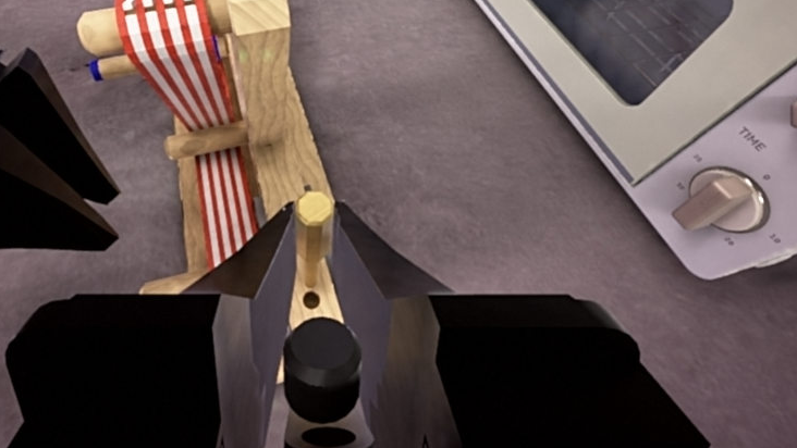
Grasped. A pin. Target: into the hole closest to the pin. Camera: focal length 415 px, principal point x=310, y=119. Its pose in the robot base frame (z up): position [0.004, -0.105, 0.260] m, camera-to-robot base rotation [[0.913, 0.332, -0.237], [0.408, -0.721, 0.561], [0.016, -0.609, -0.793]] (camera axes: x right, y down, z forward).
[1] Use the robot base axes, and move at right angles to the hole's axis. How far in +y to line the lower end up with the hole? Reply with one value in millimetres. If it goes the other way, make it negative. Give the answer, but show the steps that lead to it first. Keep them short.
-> Move right ≈ 1.0 mm, along [0.94, 0.35, 0.00]
Move away from the camera ≈ -7.2 mm, along [-0.35, 0.94, 0.00]
y: 1.0 × 0.35 + -7.2 × 0.94 = -6.4 mm
So: -6.4
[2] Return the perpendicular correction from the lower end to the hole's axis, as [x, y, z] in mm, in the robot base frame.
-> [3.4, -6.4, 0.0]
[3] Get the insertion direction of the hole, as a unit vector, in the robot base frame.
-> [0.00, 0.00, -1.00]
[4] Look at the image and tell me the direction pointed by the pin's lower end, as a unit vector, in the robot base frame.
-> [0.00, -0.01, -1.00]
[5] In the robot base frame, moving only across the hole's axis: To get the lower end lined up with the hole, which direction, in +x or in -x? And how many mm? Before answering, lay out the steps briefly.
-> Move right ≈ 1.0 mm, along [0.94, 0.35, 0.00]
Move away from the camera ≈ -7.2 mm, along [-0.35, 0.94, 0.00]
x: 1.0 × 0.94 + -7.2 × -0.35 = 3.5 mm
So: 3.5 mm +x
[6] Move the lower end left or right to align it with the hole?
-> Right
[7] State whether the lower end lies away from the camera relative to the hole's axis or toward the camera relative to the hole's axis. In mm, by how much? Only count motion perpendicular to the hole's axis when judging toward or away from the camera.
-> 7.2 mm away
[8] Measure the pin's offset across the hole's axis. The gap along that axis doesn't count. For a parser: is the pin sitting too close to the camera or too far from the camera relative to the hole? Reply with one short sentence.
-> It is too far from the camera.
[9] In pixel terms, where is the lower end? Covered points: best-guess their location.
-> x=310, y=282
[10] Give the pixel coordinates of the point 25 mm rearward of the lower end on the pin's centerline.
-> x=311, y=263
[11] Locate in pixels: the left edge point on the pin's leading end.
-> x=303, y=281
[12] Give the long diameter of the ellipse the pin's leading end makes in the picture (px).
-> 14
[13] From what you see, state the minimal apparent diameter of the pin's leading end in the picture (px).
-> 13
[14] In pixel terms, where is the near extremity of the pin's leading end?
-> x=309, y=289
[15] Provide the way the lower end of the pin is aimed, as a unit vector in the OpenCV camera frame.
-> [-0.02, 0.61, 0.79]
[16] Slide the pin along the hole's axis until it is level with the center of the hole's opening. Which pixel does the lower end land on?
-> x=310, y=282
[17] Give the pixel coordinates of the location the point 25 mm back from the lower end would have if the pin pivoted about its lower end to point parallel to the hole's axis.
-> x=311, y=263
